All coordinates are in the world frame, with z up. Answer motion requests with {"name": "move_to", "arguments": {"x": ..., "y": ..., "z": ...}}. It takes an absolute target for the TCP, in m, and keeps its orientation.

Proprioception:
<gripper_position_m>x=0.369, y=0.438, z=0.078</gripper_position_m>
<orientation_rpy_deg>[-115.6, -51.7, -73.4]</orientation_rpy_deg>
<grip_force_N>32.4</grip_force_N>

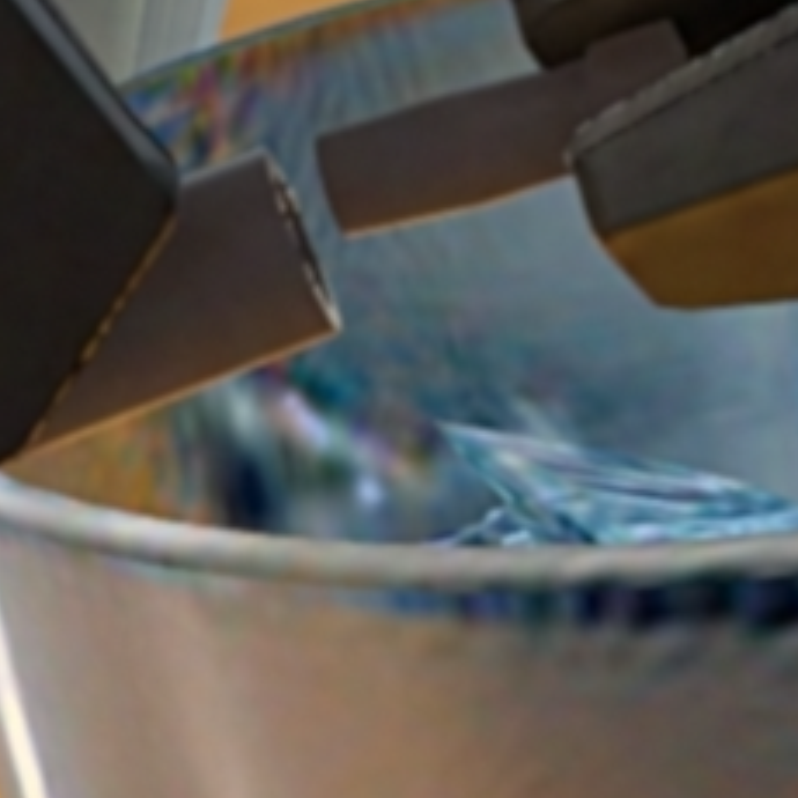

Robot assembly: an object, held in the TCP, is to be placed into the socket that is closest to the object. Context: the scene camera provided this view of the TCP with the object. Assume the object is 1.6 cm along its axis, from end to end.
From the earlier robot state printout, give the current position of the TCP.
x=0.369, y=0.438, z=0.078
